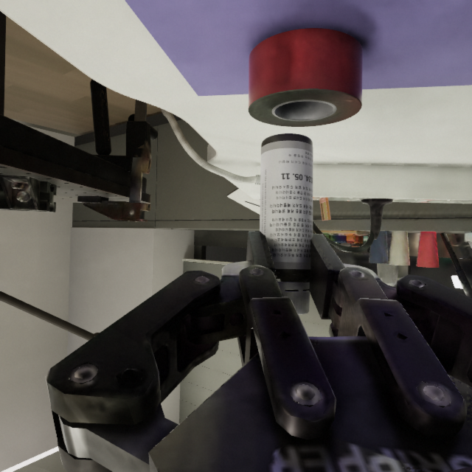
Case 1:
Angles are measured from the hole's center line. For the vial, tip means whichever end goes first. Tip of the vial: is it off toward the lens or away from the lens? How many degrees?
Away from the lens, 5°
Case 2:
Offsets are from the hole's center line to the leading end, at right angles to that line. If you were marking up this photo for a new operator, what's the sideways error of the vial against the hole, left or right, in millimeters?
Left, 7 mm
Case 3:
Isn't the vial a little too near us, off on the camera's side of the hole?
Yes
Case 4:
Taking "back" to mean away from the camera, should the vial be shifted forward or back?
back
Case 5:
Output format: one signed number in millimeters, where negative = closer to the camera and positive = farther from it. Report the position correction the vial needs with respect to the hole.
3
